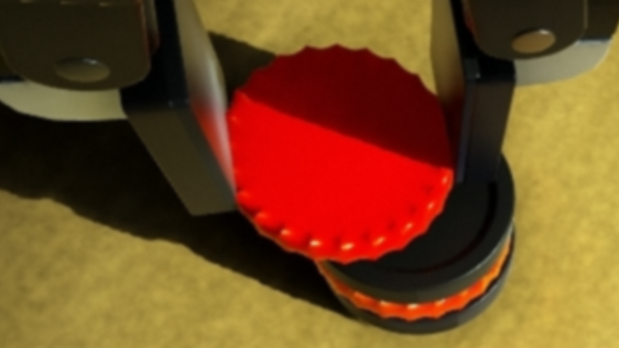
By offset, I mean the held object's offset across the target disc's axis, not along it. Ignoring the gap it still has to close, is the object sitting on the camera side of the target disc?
No
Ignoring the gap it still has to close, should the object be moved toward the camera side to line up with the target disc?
Yes
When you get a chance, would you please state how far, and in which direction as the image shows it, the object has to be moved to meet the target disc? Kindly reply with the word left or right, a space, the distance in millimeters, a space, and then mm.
right 9 mm
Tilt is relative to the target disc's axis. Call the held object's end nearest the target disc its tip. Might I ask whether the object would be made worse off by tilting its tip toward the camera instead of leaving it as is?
No
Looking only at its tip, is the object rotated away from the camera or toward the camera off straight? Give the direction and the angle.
Away from the camera, 3°
